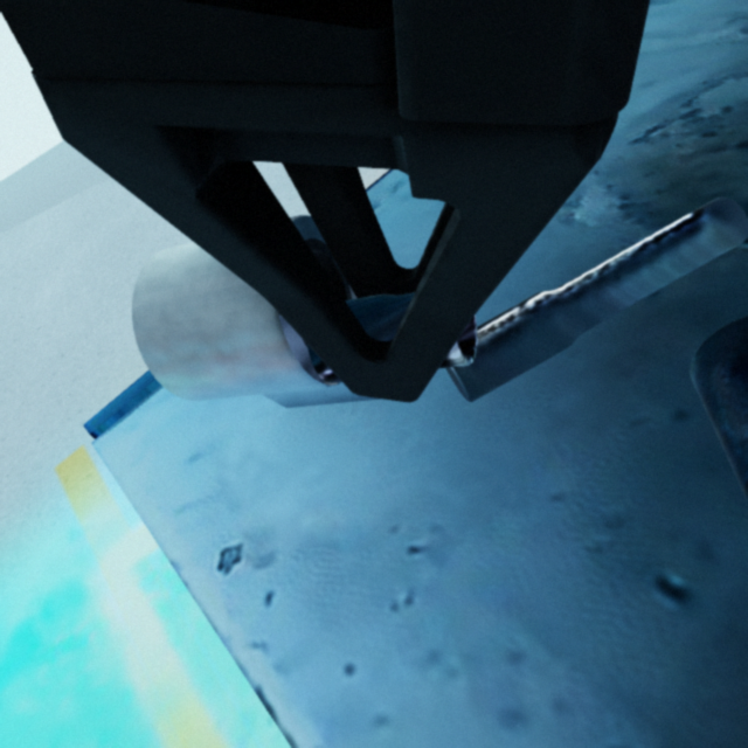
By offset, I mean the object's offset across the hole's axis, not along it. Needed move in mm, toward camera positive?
-2.0 mm
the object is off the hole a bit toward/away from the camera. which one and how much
toward, 2.0 mm
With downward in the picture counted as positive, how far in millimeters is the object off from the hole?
+9.8 mm
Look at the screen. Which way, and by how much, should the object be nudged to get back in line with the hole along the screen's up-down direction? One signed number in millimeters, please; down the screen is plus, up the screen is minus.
-9.8 mm
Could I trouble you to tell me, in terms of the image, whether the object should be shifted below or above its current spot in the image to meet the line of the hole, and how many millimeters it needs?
Above, 9.8 mm
